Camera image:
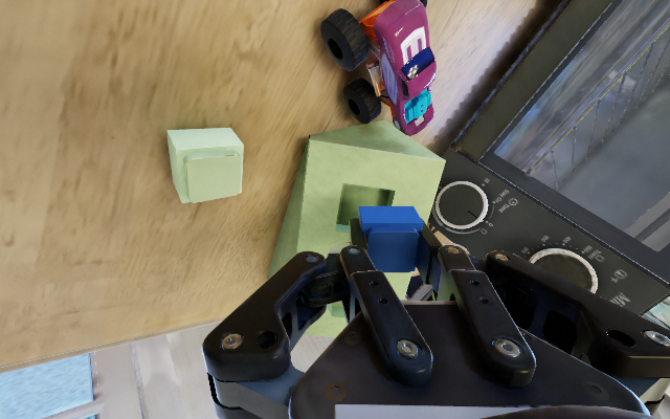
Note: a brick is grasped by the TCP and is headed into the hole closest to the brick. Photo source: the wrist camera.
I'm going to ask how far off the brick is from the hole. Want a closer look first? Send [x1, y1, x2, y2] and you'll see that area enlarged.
[290, 130, 460, 300]
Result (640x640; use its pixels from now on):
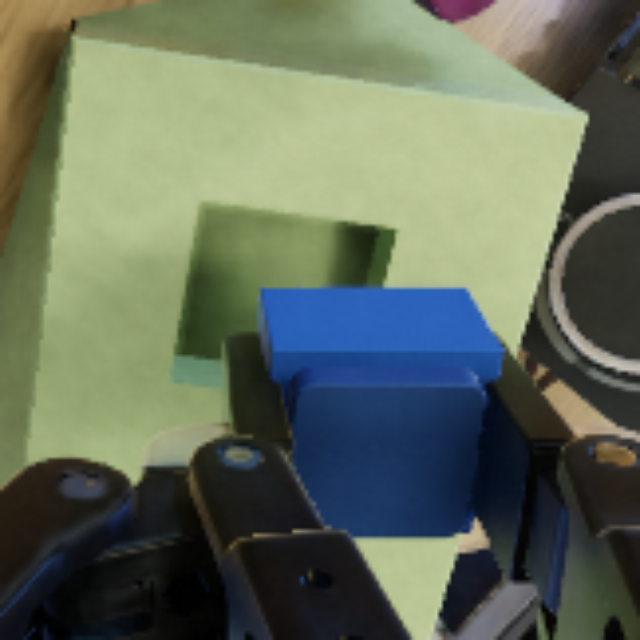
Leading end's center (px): (354, 377)
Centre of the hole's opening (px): (280, 307)
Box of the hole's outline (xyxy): [169, 200, 398, 406]
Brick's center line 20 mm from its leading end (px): (377, 449)
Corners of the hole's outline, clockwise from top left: (199, 200), (398, 228), (354, 406), (169, 382)
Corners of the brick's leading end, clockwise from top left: (259, 286), (467, 287), (441, 459), (250, 459)
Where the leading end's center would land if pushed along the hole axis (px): (330, 314)
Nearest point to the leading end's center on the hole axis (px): (298, 369)

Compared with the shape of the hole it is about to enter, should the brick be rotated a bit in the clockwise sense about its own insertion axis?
Yes

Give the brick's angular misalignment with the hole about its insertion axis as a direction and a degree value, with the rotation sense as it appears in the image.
anticlockwise 8 deg

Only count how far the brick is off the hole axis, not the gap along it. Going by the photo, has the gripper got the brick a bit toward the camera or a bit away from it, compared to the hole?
A bit away from the camera, 4.5 mm.
